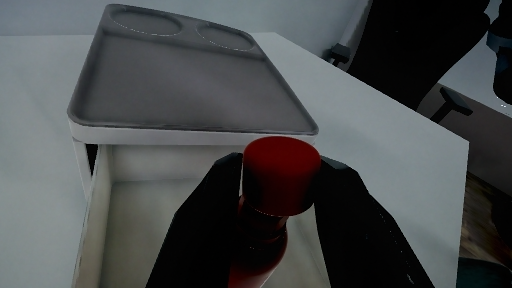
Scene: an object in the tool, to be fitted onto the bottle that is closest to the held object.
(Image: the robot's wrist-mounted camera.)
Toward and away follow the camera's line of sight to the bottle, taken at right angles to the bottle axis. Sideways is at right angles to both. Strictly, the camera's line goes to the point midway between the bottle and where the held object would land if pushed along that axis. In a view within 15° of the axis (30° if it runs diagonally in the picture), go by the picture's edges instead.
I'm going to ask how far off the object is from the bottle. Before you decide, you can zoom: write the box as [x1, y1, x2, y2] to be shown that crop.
[180, 100, 340, 260]
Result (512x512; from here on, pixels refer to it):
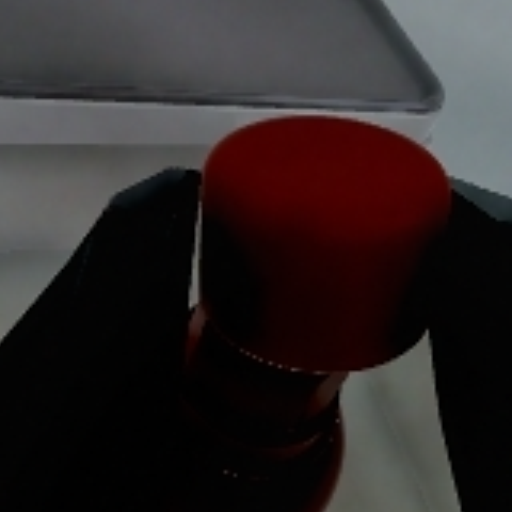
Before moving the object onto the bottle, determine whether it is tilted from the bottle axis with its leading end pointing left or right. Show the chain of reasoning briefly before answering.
Leading end at (313, 294)
20 mm back along its center line: (327, 160)
If it were straight, that would be at (372, 189)
The difference has a component of 54.3 px left
At about 8.47 px/mm, that's 54.3 / 8.47 = 6.4 mm
Its back end leans asin(6.4 / 20) = 19° that way, so its leading end points right
So: Right
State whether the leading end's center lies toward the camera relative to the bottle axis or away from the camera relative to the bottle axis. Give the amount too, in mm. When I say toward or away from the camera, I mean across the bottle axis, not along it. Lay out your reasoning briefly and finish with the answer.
Leading end at (313, 294), bottle at (289, 303)
Gap along the axis ≈ 9.7 mm
Pushed straight on, it lands at (290, 337)
Its miss has a component of 28.8 px toward the camera
Scale that way ≈ 5.27 px/mm
Offset = 28.8 / 5.27 = 5.5 mm
So: Toward, 5.5 mm
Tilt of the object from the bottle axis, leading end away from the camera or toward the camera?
Toward
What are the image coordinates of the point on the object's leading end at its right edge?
(429, 325)
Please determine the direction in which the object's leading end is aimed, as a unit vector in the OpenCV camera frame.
[-0.04, 0.90, 0.43]
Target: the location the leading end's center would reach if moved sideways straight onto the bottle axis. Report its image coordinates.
(312, 260)
